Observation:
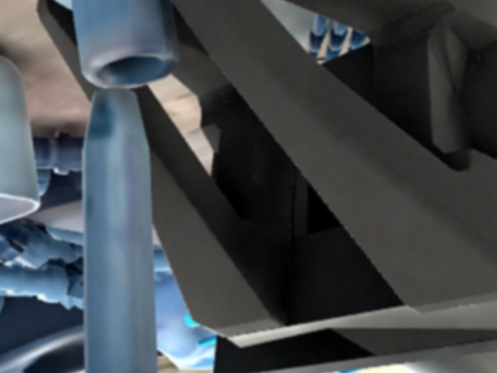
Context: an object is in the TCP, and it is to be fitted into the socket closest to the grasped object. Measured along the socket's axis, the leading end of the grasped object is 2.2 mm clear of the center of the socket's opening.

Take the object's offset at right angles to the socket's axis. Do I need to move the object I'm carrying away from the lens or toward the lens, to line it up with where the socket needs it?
I need to move it toward the lens.

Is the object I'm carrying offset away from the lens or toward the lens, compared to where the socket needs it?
It's offset away from the lens.

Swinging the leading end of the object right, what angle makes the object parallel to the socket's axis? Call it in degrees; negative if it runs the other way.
-6

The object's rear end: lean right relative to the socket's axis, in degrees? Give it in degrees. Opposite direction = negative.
-6

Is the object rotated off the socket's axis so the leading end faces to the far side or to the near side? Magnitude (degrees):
1 deg to the far side

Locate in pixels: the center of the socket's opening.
(131, 70)

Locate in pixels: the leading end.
(114, 95)

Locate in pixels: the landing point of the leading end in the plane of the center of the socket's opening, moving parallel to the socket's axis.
(112, 82)
